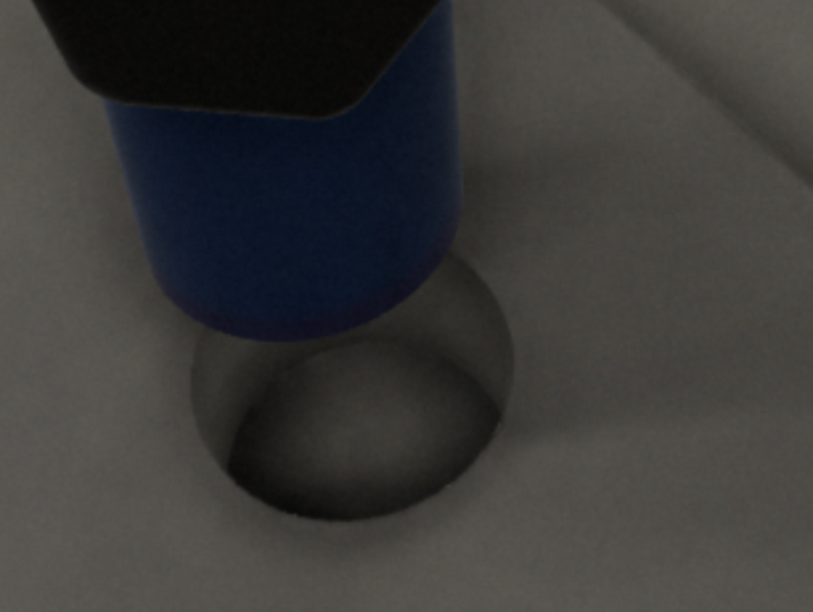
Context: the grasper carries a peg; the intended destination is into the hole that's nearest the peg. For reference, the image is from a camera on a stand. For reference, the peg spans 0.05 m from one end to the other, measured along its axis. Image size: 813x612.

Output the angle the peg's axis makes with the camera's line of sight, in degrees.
39
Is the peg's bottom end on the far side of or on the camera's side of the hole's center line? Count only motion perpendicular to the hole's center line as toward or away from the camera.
far side
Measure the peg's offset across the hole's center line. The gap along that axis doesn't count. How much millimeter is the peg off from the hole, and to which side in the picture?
0.9 mm to the left
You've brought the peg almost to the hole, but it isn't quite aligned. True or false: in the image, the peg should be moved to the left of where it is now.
False
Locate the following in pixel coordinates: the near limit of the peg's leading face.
[325, 343]
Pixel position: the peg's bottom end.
[300, 214]
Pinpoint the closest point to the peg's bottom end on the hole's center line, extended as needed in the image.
[334, 297]
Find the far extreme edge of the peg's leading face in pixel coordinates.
[276, 94]
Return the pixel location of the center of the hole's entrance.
[348, 371]
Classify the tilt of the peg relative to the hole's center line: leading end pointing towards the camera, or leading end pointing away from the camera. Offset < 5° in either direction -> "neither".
towards
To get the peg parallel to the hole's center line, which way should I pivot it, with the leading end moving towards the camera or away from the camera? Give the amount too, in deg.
9° away
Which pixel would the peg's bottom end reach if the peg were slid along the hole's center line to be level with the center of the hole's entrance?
[316, 293]
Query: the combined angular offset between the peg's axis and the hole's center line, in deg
9
